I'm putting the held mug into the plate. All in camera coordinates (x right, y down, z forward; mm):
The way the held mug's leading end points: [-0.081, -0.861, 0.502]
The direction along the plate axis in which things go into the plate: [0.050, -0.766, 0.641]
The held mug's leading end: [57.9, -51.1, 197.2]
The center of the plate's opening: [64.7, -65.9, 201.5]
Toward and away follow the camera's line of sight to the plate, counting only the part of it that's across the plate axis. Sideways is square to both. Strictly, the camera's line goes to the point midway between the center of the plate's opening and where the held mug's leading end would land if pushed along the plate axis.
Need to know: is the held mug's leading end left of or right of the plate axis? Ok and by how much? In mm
8.1 mm left

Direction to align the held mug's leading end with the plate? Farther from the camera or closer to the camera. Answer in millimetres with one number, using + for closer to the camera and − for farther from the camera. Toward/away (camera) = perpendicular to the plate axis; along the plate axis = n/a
+3.1

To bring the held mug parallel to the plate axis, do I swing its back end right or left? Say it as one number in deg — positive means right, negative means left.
-3

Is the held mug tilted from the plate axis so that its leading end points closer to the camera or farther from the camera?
closer
